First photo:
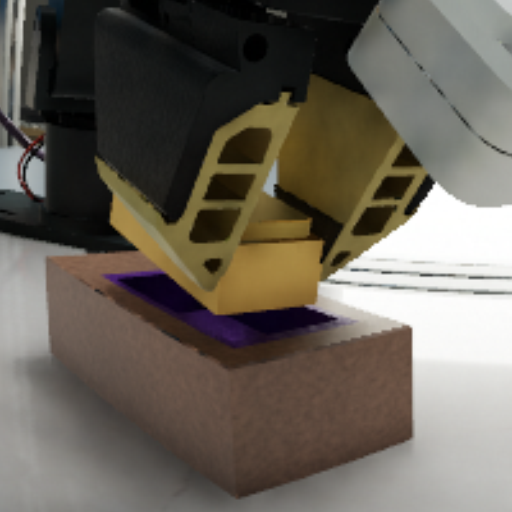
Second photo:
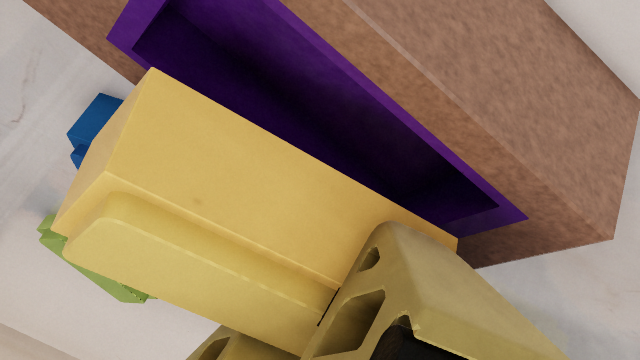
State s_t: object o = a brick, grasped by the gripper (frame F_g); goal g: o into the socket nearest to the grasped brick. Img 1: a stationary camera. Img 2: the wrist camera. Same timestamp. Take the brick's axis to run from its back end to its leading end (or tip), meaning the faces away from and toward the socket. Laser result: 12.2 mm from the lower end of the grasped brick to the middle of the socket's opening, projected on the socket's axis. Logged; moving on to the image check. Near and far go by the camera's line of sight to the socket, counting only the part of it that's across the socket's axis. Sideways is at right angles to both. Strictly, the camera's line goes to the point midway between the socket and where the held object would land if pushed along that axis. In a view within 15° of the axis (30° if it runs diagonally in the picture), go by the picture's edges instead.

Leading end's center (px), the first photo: (205, 263)
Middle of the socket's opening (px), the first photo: (219, 299)
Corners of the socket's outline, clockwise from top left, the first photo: (114, 278), (210, 268), (340, 319), (231, 341)
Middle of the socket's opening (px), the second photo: (309, 125)
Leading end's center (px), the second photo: (276, 189)
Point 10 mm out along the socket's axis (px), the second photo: (287, 165)
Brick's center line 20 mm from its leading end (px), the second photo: (246, 287)
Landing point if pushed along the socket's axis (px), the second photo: (302, 141)
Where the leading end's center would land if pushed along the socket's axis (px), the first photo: (206, 304)
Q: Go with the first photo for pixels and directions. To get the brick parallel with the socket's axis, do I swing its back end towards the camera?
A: No
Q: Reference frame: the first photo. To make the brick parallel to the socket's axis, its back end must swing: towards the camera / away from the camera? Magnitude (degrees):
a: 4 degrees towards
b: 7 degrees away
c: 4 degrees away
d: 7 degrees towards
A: b
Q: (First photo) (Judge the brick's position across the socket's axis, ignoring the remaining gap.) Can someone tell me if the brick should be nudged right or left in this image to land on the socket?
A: It should be nudged right.
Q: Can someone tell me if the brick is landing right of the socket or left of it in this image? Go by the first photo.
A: It's landing left of it.
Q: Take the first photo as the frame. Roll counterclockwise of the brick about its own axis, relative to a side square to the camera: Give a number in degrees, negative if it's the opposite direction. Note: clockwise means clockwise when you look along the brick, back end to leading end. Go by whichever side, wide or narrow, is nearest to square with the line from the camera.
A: 33
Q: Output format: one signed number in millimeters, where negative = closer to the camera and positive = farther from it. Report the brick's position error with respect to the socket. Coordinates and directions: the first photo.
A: -4.8
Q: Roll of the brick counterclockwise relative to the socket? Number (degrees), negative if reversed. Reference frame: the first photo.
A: 0
